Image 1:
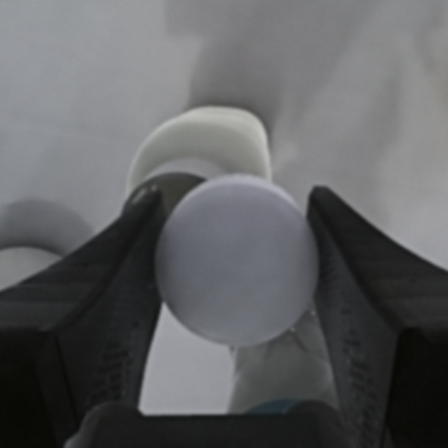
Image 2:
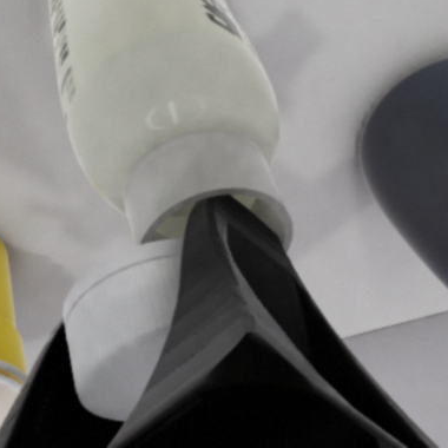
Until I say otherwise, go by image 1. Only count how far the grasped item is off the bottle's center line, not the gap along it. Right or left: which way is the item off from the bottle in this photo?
It's off to the right.

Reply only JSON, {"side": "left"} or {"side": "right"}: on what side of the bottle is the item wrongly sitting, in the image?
{"side": "right"}

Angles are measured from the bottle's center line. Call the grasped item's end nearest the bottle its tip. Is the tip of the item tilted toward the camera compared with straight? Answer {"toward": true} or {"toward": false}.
{"toward": false}
